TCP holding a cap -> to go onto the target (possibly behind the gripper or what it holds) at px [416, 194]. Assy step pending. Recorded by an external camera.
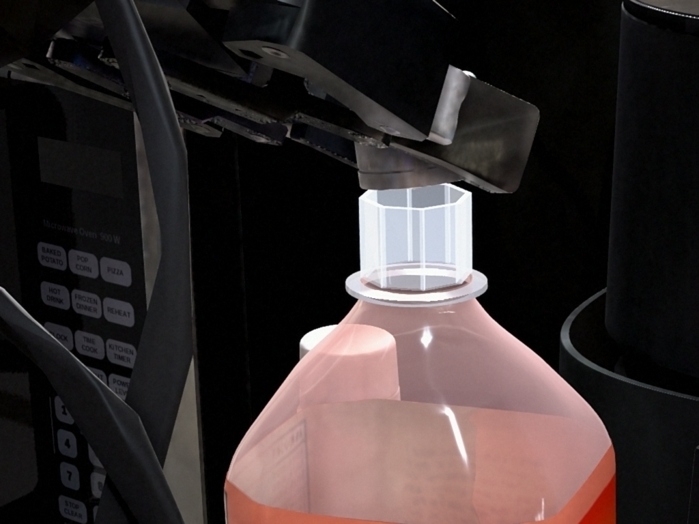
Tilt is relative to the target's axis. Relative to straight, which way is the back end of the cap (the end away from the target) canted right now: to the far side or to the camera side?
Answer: Far side
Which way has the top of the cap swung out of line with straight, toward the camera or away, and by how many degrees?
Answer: Away from the camera, 7°
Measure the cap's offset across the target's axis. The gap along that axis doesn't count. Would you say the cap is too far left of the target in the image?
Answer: No
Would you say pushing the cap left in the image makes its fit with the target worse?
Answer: No
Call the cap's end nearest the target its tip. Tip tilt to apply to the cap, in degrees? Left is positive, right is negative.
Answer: +8°
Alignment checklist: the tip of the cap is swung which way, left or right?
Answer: right
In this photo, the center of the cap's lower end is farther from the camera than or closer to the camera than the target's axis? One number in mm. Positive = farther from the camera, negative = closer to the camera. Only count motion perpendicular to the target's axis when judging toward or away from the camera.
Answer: 3
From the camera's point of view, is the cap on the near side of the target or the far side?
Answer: The far side.
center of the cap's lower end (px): (427, 179)
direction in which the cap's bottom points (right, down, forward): [0.17, 0.97, 0.16]
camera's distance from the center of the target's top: 50.3 cm
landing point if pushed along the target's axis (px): (427, 191)
